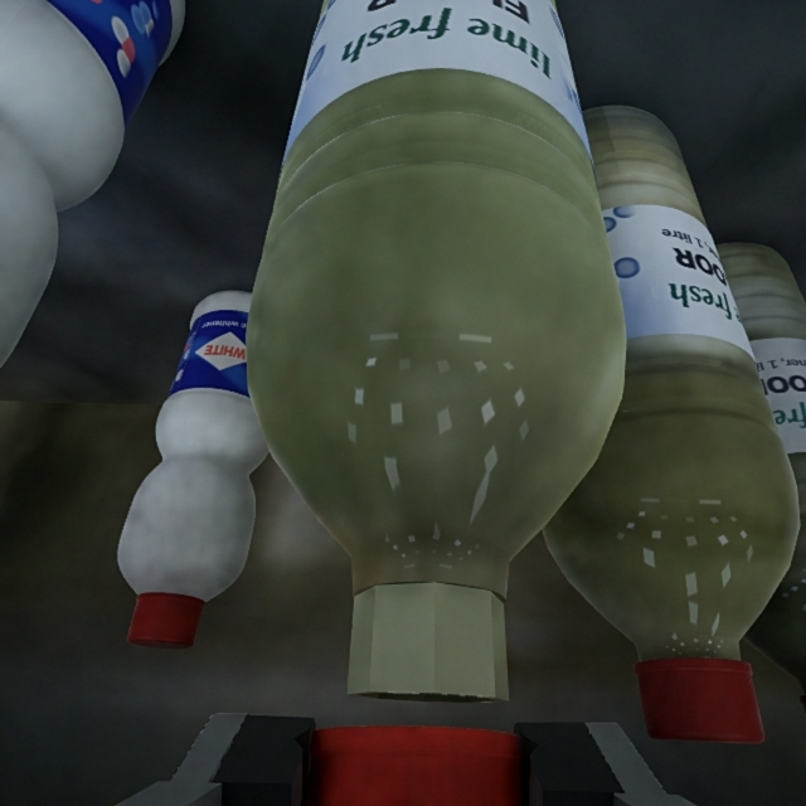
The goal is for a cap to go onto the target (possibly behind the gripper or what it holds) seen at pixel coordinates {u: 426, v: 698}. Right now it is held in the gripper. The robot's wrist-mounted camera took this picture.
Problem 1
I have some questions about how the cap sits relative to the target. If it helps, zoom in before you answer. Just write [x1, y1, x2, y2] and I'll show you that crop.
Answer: [230, 486, 550, 806]
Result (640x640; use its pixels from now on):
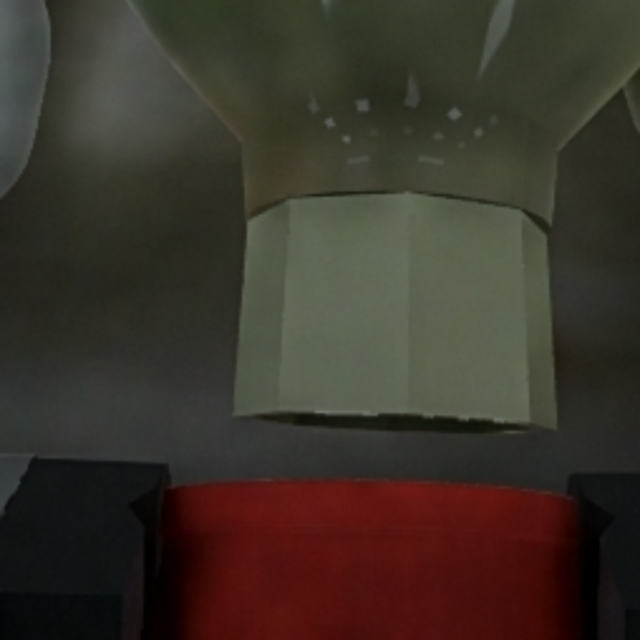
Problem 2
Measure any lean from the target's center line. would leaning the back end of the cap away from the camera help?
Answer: yes
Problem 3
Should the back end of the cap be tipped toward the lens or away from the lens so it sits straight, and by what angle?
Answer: Away from the lens, 4°
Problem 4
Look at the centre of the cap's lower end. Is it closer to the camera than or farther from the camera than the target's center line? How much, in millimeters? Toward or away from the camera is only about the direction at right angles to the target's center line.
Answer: Hard to tell from this view: somewhere between 9 mm closer and 4 mm farther. A closer look or another angle would help.
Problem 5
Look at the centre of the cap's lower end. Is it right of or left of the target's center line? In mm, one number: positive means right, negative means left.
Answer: -2
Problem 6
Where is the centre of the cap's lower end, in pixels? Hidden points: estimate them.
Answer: (368, 498)
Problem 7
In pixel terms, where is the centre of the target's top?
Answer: (393, 424)
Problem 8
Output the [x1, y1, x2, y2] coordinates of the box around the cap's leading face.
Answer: [158, 478, 579, 513]
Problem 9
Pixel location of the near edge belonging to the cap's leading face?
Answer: (366, 479)
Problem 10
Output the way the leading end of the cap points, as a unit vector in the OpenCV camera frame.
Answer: [0.02, -0.82, 0.58]
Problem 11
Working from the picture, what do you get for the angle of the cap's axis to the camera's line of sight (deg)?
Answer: 86°
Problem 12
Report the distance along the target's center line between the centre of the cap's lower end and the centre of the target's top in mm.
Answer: 5 mm
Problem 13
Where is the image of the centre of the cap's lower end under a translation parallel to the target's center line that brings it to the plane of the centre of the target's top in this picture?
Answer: (370, 421)
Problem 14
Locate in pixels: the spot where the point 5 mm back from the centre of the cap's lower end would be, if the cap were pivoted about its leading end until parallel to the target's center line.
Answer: (366, 579)
